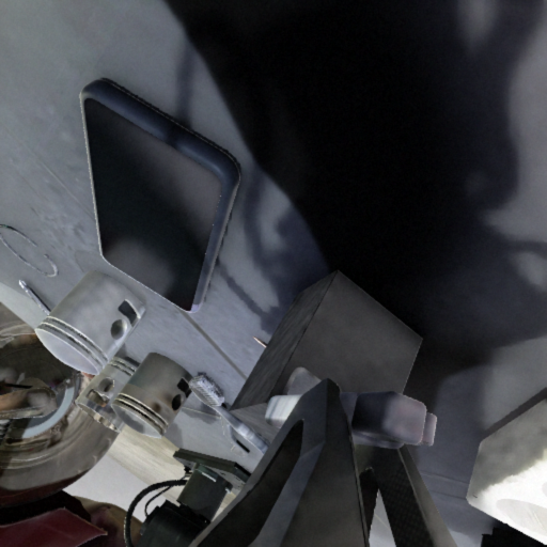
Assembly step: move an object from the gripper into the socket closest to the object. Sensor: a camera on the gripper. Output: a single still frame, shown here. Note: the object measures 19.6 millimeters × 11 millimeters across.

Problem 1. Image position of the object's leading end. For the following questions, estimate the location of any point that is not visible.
[287, 416]
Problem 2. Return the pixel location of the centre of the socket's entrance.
[314, 399]
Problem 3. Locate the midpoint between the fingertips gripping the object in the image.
[348, 412]
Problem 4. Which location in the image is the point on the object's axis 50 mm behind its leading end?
[357, 419]
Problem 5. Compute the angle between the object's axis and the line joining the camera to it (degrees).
24°
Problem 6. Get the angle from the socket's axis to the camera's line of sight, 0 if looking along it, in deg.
31°
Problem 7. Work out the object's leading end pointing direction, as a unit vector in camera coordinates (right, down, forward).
[-0.37, 0.25, 0.89]
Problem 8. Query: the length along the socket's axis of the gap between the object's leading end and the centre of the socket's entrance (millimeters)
3.6 mm
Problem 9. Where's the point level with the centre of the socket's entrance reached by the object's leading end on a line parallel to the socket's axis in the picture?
[283, 416]
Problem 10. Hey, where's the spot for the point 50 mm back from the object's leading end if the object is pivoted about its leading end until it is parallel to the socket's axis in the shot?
[365, 403]
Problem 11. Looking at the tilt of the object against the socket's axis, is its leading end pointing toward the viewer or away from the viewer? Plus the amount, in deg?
away, 4°
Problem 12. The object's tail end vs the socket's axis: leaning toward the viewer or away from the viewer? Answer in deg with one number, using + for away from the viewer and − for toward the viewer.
-4
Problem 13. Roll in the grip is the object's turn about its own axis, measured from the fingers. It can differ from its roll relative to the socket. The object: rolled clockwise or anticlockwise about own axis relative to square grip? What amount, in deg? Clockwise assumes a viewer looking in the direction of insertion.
anticlockwise, 14°
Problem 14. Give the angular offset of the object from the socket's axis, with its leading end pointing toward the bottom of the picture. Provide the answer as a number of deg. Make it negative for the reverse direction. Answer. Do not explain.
-4
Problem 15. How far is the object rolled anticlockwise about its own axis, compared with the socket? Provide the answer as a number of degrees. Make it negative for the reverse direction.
15
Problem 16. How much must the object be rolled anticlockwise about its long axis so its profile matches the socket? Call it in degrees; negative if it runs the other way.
-15
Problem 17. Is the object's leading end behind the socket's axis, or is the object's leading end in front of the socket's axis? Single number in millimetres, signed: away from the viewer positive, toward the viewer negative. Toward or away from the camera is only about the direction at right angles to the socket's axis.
-15.2
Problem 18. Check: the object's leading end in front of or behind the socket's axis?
in front
